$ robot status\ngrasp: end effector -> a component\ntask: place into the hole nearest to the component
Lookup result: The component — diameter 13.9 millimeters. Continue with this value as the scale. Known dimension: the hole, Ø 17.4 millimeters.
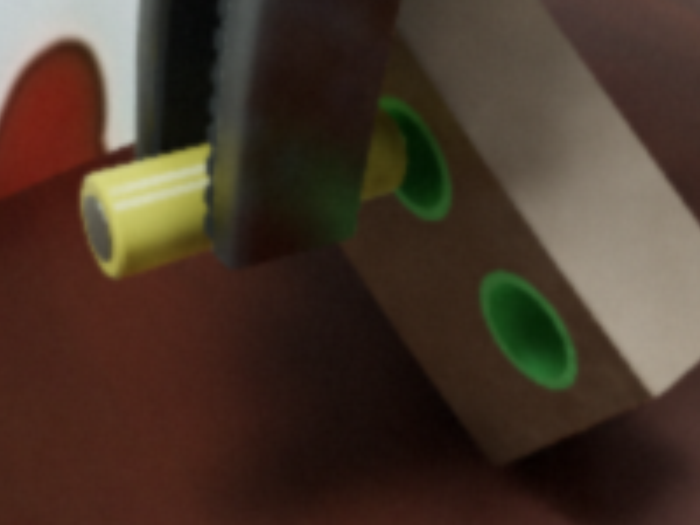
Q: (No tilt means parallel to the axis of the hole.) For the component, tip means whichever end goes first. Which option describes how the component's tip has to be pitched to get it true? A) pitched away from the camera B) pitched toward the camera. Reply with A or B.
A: B
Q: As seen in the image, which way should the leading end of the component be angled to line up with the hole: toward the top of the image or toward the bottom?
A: top
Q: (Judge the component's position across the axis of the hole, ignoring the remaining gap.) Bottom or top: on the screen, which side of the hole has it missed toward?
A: top
